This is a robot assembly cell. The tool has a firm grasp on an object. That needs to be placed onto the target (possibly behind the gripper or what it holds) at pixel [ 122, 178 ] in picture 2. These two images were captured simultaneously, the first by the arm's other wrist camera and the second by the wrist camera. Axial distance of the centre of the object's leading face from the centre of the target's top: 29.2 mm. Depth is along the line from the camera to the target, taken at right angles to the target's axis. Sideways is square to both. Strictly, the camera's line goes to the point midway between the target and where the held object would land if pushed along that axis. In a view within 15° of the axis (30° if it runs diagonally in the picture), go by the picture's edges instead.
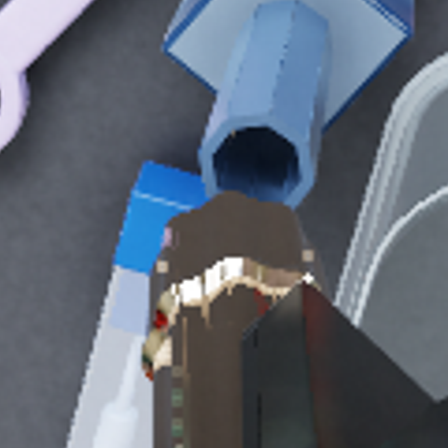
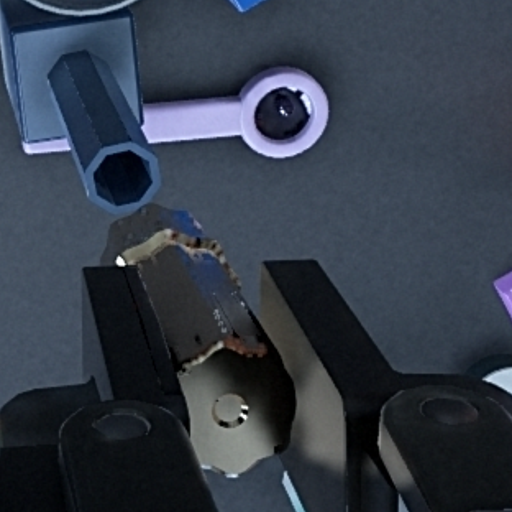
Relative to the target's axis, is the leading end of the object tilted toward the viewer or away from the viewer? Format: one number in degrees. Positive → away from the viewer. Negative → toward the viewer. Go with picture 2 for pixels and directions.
9.0
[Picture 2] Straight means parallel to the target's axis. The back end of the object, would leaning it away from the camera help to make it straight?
Yes
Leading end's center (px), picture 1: (235, 268)
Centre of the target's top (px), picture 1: (256, 168)
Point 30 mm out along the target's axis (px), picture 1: (231, 274)
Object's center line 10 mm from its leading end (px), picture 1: (240, 318)
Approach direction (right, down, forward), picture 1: [0.08, -0.19, 0.98]
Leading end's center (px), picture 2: (155, 257)
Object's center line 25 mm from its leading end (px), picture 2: (185, 318)
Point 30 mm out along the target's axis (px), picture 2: (159, 259)
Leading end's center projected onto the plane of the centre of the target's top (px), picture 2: (120, 178)
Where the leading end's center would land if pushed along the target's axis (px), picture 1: (259, 166)
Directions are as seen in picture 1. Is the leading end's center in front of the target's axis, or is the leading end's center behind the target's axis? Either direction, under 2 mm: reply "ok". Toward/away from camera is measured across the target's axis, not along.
ok
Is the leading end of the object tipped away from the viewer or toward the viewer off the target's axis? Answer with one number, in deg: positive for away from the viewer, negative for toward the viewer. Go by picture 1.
-2.4
